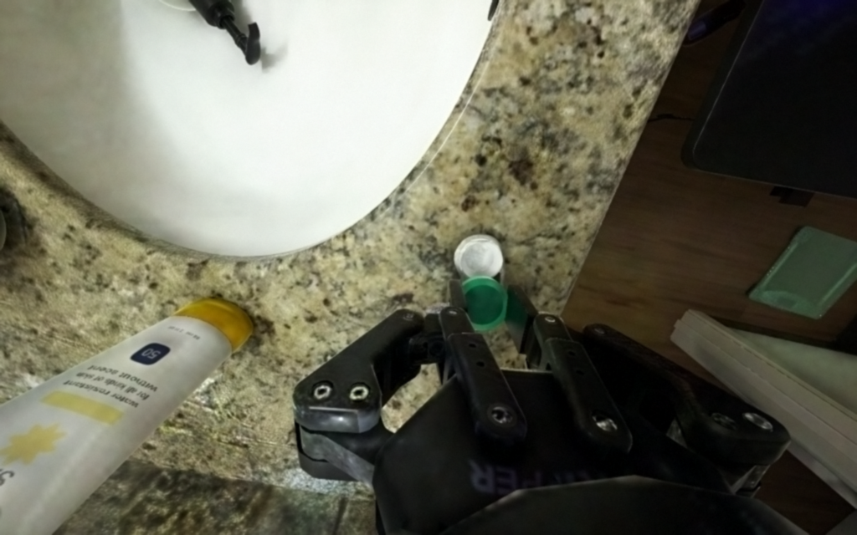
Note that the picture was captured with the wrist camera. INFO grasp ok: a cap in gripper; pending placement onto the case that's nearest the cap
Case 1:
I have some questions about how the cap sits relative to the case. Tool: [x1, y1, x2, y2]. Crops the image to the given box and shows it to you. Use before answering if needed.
[370, 200, 550, 380]
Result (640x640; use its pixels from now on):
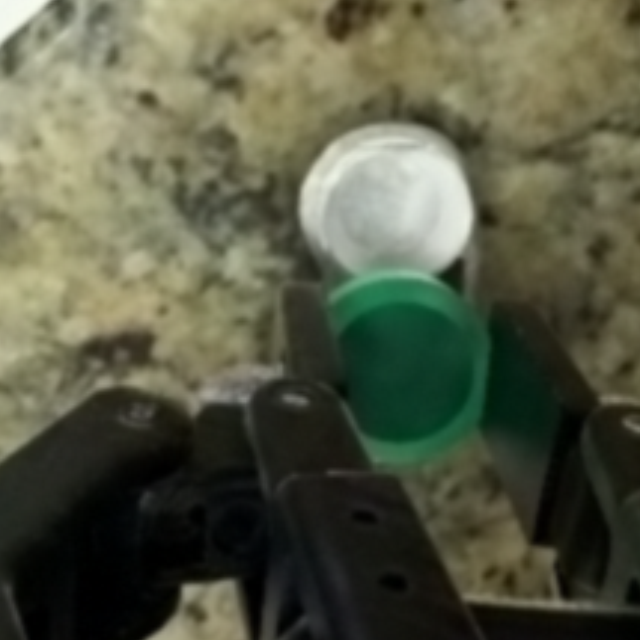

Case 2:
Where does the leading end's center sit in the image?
(391, 358)

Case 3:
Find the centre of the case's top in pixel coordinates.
(395, 220)

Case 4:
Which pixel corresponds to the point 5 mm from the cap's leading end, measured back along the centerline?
(396, 366)

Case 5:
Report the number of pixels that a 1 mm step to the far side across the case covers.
5.3

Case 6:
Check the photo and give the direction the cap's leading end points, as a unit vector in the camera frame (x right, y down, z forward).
[0.01, -0.15, 0.99]

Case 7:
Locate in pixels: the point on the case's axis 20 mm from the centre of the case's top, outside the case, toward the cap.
(412, 264)

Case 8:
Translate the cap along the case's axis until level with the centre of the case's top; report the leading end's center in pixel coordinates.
(381, 322)

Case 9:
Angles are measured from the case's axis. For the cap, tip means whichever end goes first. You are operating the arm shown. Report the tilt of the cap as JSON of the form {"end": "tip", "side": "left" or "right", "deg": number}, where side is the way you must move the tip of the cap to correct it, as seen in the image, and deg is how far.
{"end": "tip", "side": "right", "deg": 6}

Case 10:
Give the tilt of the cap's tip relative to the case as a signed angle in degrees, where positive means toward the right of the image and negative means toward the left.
-6°

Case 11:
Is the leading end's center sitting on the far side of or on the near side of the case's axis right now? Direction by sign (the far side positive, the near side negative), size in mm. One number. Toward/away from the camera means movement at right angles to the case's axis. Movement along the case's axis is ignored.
18

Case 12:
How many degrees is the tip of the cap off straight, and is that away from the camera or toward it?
12°, away from the camera

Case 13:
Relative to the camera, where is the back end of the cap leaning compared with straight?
Toward the camera
